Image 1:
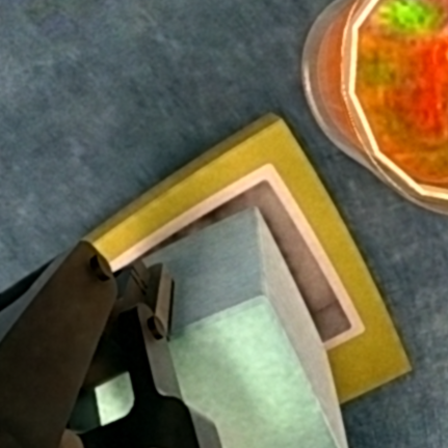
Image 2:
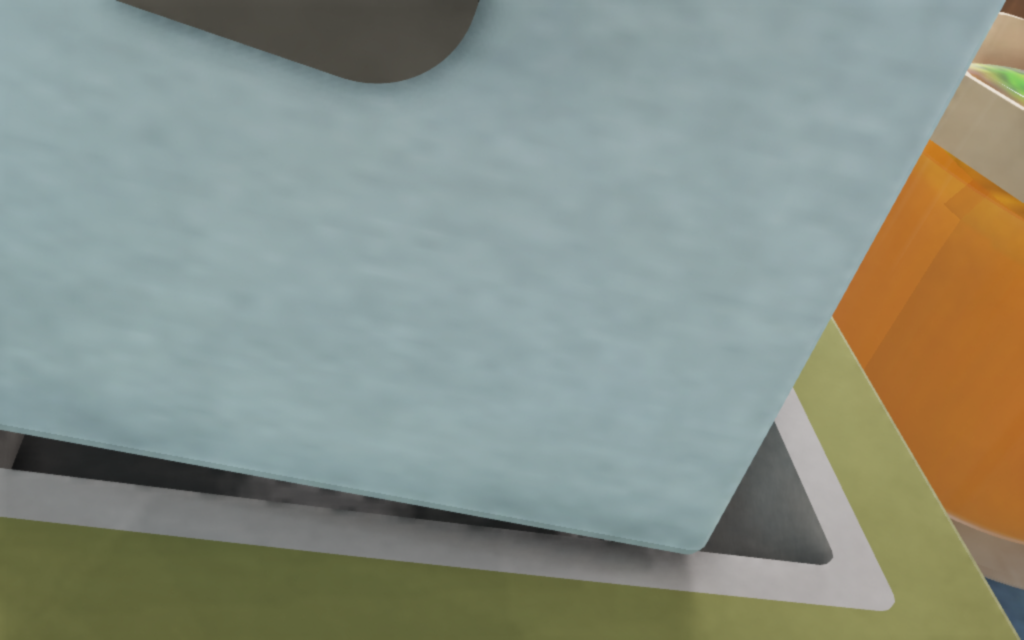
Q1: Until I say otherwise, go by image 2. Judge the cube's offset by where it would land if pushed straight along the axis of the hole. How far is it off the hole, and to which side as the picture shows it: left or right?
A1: 10.2 mm to the left

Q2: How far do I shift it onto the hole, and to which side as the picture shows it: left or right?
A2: 10.2 mm to the right

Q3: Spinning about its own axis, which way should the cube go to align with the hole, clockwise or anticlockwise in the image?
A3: It should go anticlockwise.

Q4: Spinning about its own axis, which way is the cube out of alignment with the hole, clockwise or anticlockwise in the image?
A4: It's out clockwise.

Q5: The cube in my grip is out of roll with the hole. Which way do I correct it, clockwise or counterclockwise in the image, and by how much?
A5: Counterclockwise, by 5.4°.

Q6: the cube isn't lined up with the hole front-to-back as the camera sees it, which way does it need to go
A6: back, away from the camera

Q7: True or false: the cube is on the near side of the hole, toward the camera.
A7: True

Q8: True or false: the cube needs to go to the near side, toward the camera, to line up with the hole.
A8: False
